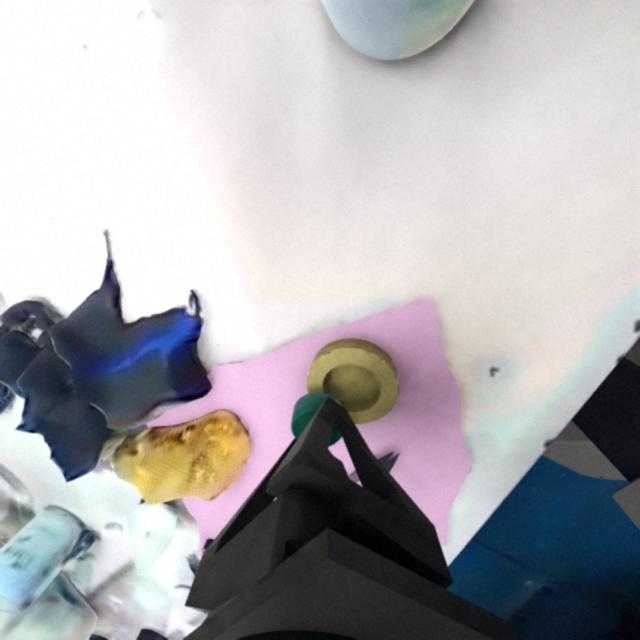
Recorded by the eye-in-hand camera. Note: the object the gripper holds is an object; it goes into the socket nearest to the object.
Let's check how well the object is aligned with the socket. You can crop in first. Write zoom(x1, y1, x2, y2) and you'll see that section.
zoom(230, 340, 410, 520)
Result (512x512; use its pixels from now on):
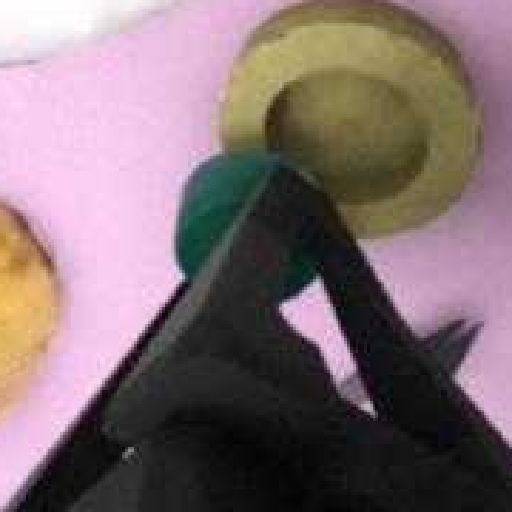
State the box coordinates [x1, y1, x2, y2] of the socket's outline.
[262, 68, 429, 205]
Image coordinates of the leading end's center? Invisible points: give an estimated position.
[251, 207]
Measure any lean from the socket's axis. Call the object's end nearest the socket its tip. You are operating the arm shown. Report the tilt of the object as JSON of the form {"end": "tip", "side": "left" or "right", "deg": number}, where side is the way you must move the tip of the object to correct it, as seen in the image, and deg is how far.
{"end": "tip", "side": "right", "deg": 8}
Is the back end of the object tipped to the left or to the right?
right
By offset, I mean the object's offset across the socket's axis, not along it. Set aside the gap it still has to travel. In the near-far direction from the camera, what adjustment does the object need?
Move it nearer the camera.
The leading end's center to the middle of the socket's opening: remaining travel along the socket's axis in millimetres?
4.7 mm
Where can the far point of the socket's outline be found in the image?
[331, 202]
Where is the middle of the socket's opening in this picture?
[344, 139]
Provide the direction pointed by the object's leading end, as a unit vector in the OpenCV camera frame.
[0.03, -0.41, 0.91]
